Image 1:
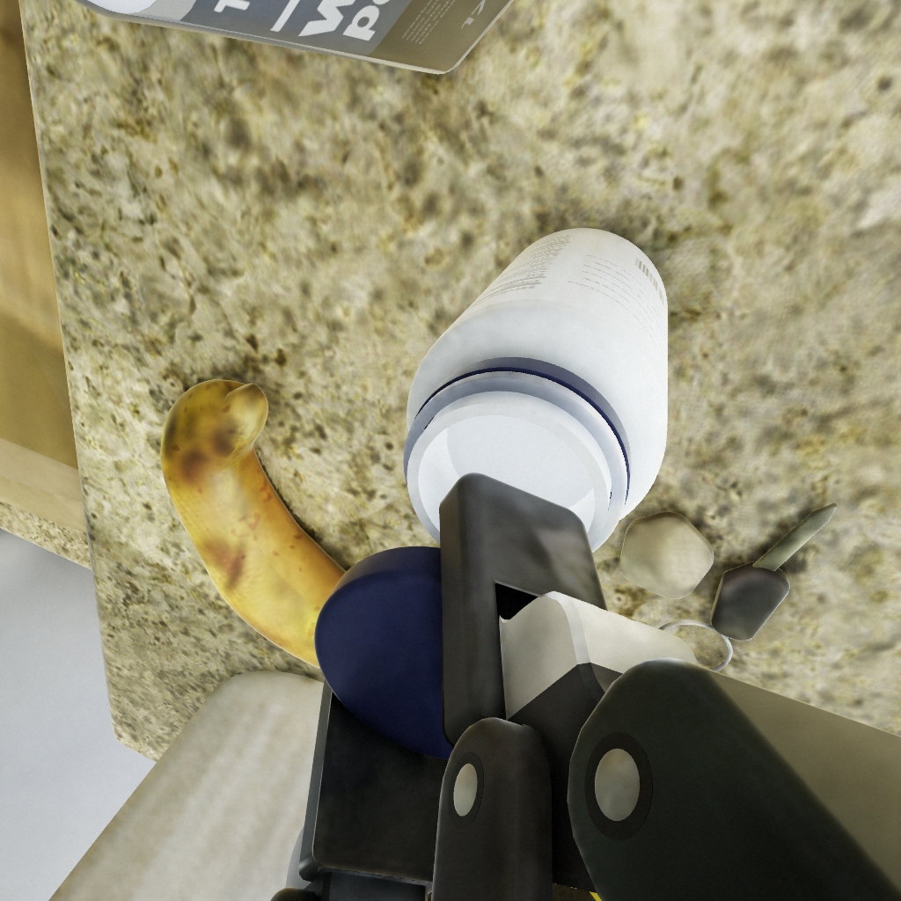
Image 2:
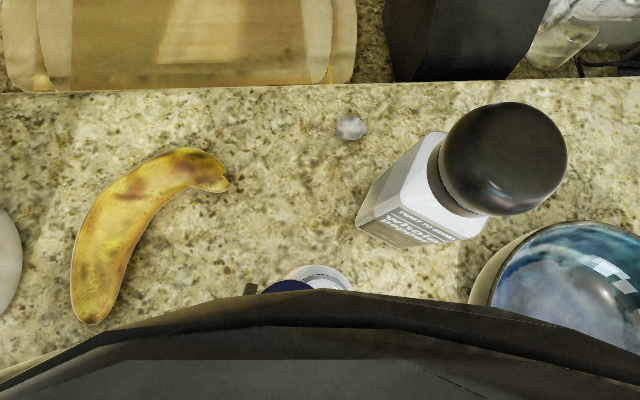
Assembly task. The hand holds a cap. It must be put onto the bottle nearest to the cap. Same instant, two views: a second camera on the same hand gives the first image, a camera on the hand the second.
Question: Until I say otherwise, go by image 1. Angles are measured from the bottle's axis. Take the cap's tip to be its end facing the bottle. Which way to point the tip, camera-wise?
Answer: Toward the camera.
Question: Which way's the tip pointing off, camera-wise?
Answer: Away from the camera.
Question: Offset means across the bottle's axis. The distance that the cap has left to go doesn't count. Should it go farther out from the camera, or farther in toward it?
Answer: Farther in toward the camera, 18.9 mm.
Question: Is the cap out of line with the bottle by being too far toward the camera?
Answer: No
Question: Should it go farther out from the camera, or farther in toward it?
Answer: Farther in toward the camera, 18.9 mm.
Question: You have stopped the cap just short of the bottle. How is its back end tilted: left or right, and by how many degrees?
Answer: Right, 2°
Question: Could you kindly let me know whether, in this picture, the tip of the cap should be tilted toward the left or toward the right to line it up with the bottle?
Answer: The tip should be tilted toward the right.
